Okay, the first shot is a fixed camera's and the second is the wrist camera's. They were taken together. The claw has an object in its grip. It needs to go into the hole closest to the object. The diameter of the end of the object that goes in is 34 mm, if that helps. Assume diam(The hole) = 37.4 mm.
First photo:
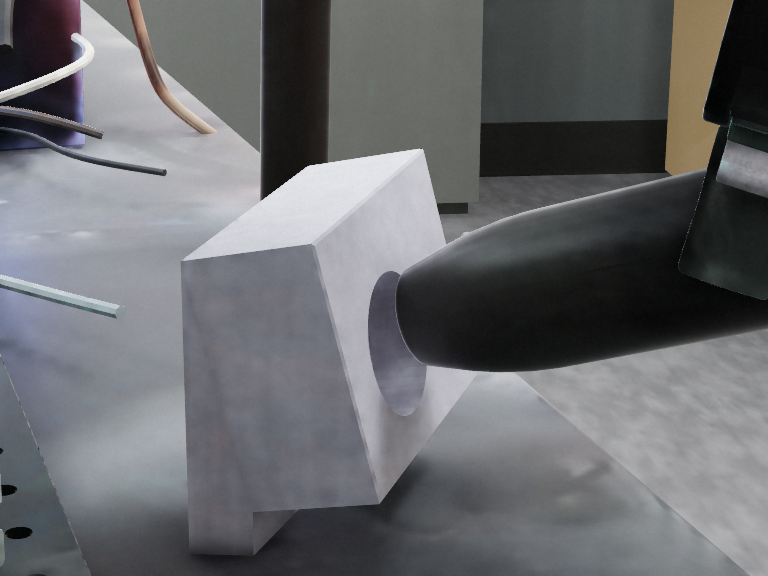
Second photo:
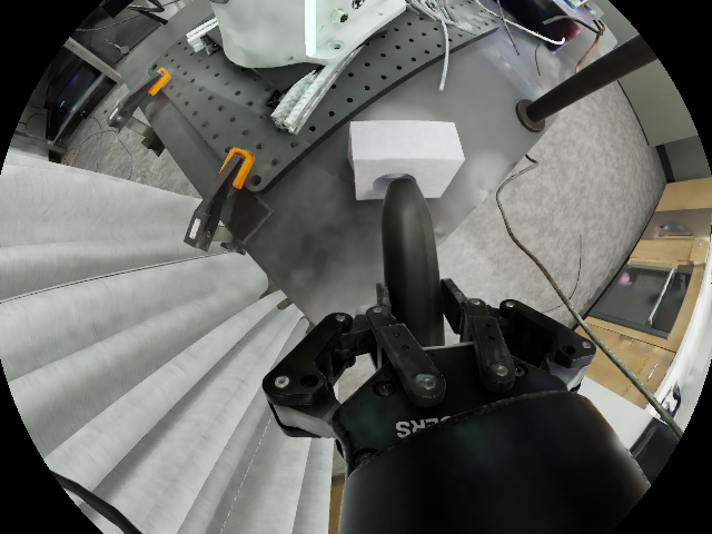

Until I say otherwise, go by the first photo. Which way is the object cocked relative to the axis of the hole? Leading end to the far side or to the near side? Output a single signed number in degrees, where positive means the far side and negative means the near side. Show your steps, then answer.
Leading end at [415, 317]
50 mm back along its center line: [596, 279]
If it were straight, that would be at [602, 296]
The difference has a component of 3.1 px to the near side
At about 1.18 px/mm, that's 3.1 / 1.18 = 2.6 mm
Its tail end leans asin(2.6 / 50) = 3° that way, so its leading end points to the far side
=> 3

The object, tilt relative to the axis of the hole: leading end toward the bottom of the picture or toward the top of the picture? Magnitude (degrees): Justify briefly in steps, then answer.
Leading end at [415, 317]
50 mm back along its center line: [596, 279]
If it were straight, that would be at [602, 296]
The difference has a component of 18.0 px toward the top of the picture
At about 4.09 px/mm, that's 18.0 / 4.09 = 4.4 mm
Its tail end leans asin(4.4 / 50) = 5° that way, so its leading end points toward the bottom of the picture
=> Down, 5°

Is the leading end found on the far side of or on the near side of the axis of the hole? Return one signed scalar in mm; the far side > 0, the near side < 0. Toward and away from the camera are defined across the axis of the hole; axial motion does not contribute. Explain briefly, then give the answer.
The first photo: leading end at [415, 317], hole at [398, 343]
The second photo: leading end at [402, 185], hole at [394, 184]
Let g be the gap along the axis, d the offset away from the first photo's camera, and s the offset downward in the first photo
s ≈ -6.1 mm
In the first photo it looks 5.0 mm out along the axis: 0.92 g + 0.4 d = 5.0
In the second photo it looks 5.7 mm across the axis (right is positive): 0.87 d - 0.48 s = 5.7
Solving: g = 4.0 mm, d = 3.2 mm
=> 3.2
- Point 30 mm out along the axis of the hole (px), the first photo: [508, 331]
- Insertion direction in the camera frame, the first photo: [-0.91, 0.11, 0.40]
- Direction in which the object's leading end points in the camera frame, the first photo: [-0.87, 0.19, 0.45]
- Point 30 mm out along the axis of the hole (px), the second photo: [398, 218]
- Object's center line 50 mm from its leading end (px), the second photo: [408, 244]
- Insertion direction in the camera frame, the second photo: [-0.05, -0.99, 0.16]
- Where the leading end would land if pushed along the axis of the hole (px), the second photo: [401, 181]
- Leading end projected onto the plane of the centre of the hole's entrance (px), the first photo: [400, 319]

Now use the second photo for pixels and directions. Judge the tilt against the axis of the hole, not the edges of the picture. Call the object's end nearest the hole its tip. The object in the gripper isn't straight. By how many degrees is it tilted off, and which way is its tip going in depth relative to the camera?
6°, tip away from the camera
